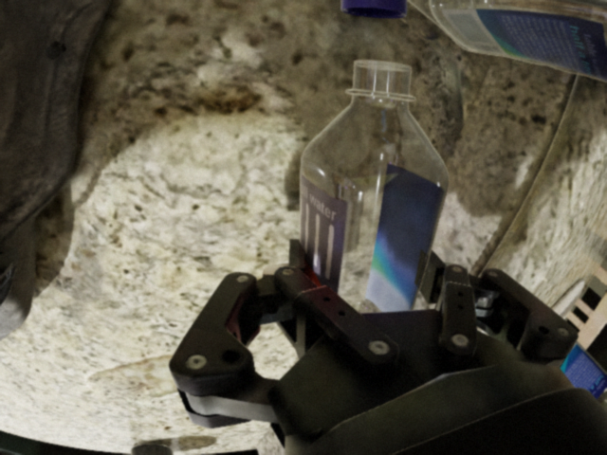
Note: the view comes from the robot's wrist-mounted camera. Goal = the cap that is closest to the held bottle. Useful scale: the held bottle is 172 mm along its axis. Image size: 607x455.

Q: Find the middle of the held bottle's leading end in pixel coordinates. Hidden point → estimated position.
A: x=382, y=63
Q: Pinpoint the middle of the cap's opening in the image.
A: x=373, y=12
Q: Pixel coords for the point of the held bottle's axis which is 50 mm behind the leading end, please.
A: x=373, y=170
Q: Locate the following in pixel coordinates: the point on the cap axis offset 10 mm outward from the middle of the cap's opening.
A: x=373, y=32
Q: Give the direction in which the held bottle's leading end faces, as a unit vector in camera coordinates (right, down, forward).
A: [0.03, -0.89, -0.46]
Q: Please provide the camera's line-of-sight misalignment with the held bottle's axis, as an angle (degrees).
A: 84°
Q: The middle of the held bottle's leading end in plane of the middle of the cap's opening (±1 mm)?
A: no
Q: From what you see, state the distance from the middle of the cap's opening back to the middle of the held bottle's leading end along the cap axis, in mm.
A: 25.8 mm
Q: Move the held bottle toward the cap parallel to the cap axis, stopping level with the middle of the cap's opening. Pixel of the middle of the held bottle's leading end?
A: x=385, y=8
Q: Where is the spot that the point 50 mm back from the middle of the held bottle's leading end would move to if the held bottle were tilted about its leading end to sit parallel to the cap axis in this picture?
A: x=373, y=167
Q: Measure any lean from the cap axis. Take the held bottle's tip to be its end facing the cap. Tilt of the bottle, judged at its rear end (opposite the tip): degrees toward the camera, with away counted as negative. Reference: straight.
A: 6°
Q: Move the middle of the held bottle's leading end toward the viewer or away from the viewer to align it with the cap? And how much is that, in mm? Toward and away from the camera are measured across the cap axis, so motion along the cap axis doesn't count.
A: Can't tell exactly from this view: somewhere between 5.0 mm away and 18.0 mm away. I'd look again from closer, or from another side.
